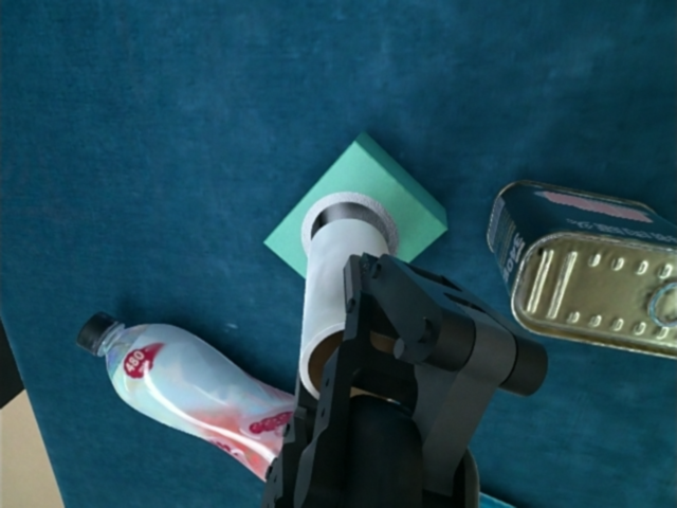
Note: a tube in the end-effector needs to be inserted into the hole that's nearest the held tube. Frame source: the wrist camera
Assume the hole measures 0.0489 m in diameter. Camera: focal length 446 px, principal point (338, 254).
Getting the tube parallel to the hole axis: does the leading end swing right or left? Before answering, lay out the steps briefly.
Leading end at (348, 255)
10 mm back along its center line: (349, 263)
If it were straight, that would be at (345, 262)
The difference has a component of 3.7 px right
At about 1.78 px/mm, that's 3.7 / 1.78 = 2.1 mm
Its rear end leans asin(2.1 / 10) = 12° that way, so its leading end points left
So: Right
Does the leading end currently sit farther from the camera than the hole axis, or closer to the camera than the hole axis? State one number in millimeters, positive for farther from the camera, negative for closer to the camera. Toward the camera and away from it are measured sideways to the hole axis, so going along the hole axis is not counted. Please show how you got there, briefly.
Leading end at (348, 255), hole at (349, 239)
Gap along the axis ≈ 17.3 mm
Pushed straight in, it lands at (352, 244)
Its miss has a component of 2.7 px farther from the camera
Scale that way ≈ 1.49 px/mm
Offset = 2.7 / 1.49 = 1.8 mm
So: 1.8
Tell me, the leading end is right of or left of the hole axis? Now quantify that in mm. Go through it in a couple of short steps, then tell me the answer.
Leading end at (348, 255), hole at (349, 239)
Gap along the axis ≈ 17.3 mm
Pushed straight in, it lands at (352, 244)
Its miss has a component of 4.9 px right
Scale that way ≈ 1.63 px/mm
Offset = 4.9 / 1.63 = 3.0 mm
So: Right, 3.0 mm
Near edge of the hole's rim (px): (363, 204)
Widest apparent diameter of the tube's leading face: 80 px
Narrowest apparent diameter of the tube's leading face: 70 px
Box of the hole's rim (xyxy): [310, 201, 389, 275]
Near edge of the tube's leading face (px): (362, 220)
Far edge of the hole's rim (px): (336, 272)
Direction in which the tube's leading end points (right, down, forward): [-0.02, -0.45, 0.89]
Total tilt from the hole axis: 12°
